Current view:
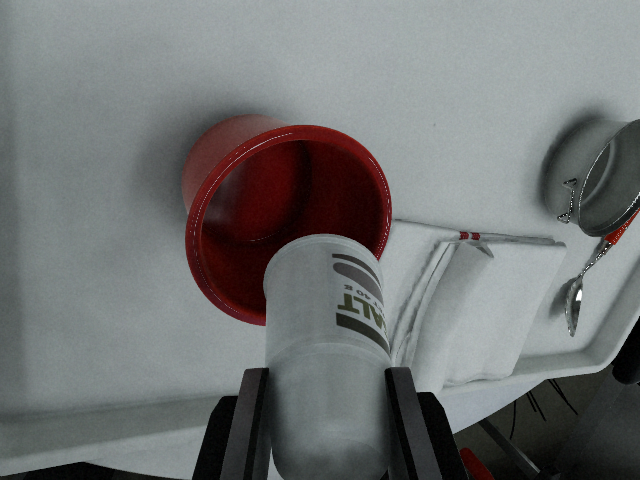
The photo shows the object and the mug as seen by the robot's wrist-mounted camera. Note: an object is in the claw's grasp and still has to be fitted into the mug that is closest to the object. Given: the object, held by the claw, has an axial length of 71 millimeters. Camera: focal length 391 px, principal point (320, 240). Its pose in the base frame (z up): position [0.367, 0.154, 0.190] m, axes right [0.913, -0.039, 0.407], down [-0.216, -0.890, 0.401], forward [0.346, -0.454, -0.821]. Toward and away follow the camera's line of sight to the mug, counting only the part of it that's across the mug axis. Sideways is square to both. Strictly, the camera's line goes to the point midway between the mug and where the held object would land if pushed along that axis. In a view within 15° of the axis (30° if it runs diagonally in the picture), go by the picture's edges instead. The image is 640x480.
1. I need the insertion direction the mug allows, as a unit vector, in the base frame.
[0.00, 0.00, -1.00]

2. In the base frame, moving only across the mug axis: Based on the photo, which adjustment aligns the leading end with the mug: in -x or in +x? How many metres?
0.000 m

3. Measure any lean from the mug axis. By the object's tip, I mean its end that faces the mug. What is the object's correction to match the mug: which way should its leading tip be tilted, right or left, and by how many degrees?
Left, 22.1 degrees

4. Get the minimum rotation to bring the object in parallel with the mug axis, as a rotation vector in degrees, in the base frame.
[-4, 24, 0]

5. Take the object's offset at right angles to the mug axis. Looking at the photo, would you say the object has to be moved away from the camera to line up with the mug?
No

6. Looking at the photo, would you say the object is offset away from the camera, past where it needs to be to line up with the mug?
Yes

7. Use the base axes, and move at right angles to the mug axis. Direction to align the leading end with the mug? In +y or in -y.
+y

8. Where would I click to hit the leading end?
(323, 284)

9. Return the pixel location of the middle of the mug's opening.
(299, 236)

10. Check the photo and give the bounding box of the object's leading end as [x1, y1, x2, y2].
[264, 233, 382, 328]

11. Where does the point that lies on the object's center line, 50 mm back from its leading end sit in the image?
(326, 395)

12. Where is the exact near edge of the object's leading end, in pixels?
(290, 241)

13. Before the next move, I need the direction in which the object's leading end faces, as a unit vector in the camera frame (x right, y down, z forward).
[-0.01, -0.52, 0.86]

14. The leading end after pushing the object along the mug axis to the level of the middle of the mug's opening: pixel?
(301, 257)
